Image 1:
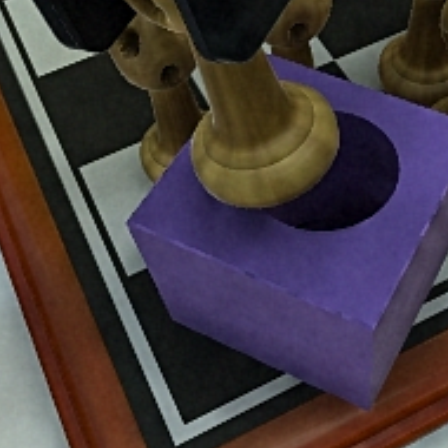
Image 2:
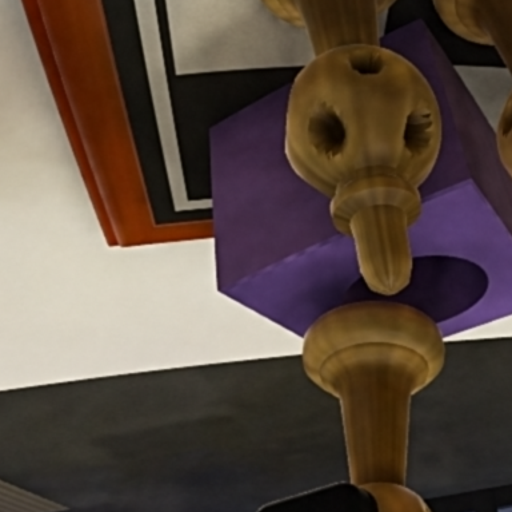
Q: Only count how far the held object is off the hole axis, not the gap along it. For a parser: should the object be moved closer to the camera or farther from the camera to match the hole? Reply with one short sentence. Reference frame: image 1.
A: It should be moved farther from the camera.

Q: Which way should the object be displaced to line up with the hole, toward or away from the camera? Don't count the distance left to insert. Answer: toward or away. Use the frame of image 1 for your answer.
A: away

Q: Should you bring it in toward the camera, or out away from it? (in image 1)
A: Out away from it

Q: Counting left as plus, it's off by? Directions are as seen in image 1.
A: 10.0 mm

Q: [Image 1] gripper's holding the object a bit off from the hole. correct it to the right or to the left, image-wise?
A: to the right

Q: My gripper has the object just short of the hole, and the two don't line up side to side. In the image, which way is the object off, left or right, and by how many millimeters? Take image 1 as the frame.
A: Left, 10.0 mm

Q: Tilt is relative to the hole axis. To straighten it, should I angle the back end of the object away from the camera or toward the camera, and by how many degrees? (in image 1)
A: Toward the camera, 5 degrees

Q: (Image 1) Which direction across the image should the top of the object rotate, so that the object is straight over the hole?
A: Right

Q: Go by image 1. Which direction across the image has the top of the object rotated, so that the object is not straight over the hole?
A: Left

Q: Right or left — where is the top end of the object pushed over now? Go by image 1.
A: It is pushed over to the left.
